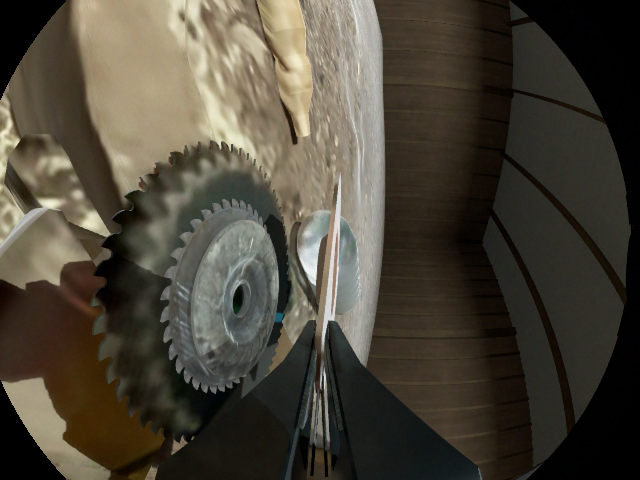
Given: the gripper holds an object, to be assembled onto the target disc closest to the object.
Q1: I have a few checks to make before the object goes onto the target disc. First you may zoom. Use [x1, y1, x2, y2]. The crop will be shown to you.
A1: [110, 120, 380, 390]
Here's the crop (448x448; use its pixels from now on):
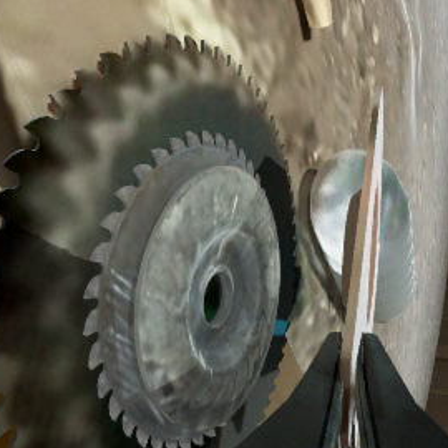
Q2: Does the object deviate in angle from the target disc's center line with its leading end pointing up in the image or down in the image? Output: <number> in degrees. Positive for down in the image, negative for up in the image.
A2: 0
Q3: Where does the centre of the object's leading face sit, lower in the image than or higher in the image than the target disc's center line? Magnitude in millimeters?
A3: higher, 18.8 mm
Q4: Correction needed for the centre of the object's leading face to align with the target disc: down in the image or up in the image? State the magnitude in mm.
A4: down, 18.8 mm
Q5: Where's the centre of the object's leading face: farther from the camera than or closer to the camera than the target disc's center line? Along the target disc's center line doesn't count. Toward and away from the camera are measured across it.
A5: farther
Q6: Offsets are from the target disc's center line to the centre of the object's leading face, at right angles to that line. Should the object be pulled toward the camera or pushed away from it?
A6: pulled
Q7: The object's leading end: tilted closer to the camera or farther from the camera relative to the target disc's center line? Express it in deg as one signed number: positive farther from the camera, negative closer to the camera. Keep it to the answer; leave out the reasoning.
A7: -7
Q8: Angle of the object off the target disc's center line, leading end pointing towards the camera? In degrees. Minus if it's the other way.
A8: 7
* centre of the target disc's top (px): (229, 293)
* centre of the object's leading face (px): (349, 251)
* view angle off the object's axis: 84°
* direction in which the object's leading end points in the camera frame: [-0.99, -0.06, 0.11]
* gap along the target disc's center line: 37.0 mm
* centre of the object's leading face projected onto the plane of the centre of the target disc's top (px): (252, 243)
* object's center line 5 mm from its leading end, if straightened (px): (363, 252)
